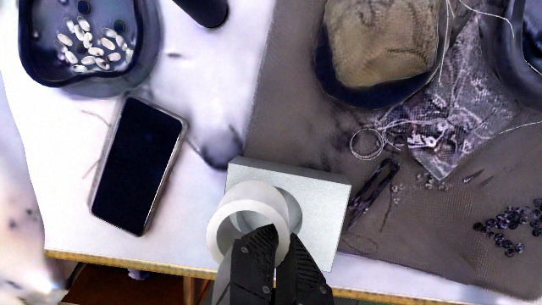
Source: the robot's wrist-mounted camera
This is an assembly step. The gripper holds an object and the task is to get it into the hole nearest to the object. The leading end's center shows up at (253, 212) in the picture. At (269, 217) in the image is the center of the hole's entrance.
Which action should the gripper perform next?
Swing the object's rear end 4° left, pivoting on its leading end. Move the object 15.6 mm right and 9.1 mm to the far side. Then guide it straight in.
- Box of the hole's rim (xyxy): [236, 185, 302, 247]
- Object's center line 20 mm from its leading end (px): (251, 223)
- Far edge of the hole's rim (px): (259, 246)
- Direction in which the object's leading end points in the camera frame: [0.04, -0.20, 0.98]
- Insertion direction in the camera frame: [0.10, -0.18, 0.98]
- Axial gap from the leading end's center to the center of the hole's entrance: 19.2 mm
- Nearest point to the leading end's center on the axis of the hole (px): (266, 226)
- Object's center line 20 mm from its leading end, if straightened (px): (249, 222)
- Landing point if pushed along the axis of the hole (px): (257, 204)
